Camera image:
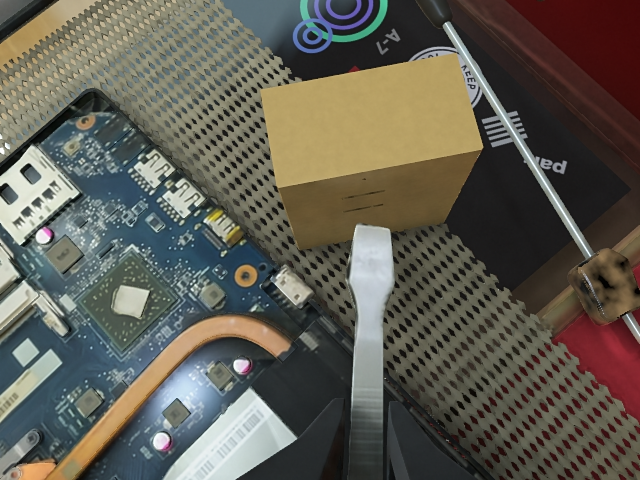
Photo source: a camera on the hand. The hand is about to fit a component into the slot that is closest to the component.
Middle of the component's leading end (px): (372, 223)
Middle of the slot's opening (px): (363, 194)
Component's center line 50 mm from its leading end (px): (368, 403)
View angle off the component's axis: 72 degrees
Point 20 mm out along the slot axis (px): (377, 258)

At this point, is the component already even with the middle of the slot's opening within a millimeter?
No
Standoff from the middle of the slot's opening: 11 mm
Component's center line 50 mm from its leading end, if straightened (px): (410, 400)

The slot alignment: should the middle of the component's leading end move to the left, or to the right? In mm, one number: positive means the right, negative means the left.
-1

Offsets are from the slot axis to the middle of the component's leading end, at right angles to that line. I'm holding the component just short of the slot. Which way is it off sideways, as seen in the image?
Right.

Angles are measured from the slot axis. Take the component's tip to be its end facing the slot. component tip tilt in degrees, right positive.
13

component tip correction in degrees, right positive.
-13

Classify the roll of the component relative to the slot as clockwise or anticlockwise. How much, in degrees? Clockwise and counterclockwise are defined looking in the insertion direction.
Clockwise, 7 degrees

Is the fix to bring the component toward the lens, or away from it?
Away from the lens, 4 mm.

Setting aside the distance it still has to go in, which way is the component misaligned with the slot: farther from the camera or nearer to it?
Nearer
